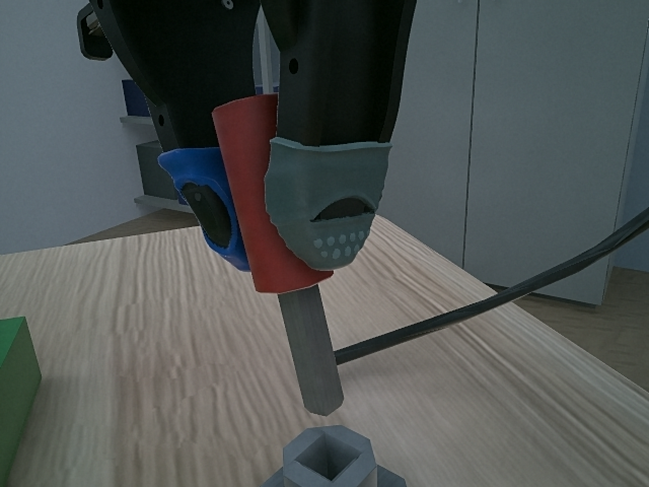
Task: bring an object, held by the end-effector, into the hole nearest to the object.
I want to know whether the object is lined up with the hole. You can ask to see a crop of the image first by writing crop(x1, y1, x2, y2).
crop(240, 267, 460, 487)
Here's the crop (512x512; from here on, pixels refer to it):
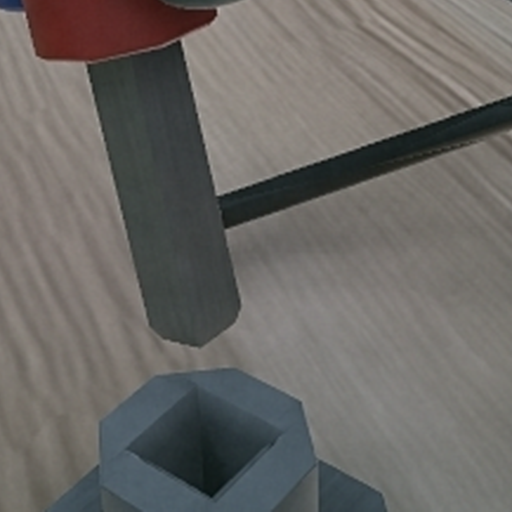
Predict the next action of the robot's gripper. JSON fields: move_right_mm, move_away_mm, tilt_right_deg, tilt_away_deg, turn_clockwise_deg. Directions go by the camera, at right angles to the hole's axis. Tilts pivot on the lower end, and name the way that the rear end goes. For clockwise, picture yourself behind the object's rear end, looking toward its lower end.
{"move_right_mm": 0.1, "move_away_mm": -0.3, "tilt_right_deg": 10, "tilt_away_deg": -13, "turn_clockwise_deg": -2}
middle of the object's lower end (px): [199, 332]
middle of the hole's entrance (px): [205, 440]
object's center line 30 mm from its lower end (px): [138, 72]
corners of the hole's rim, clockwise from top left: [130, 448], [197, 389], [279, 433], [213, 498]
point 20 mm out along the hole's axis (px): [198, 294]
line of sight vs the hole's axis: 47.1 degrees
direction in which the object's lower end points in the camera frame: [0.22, 0.96, 0.15]
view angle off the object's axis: 64.4 degrees
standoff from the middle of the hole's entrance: 15 mm
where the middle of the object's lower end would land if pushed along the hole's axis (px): [204, 439]
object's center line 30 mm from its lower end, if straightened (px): [187, 88]
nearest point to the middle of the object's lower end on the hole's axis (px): [200, 334]
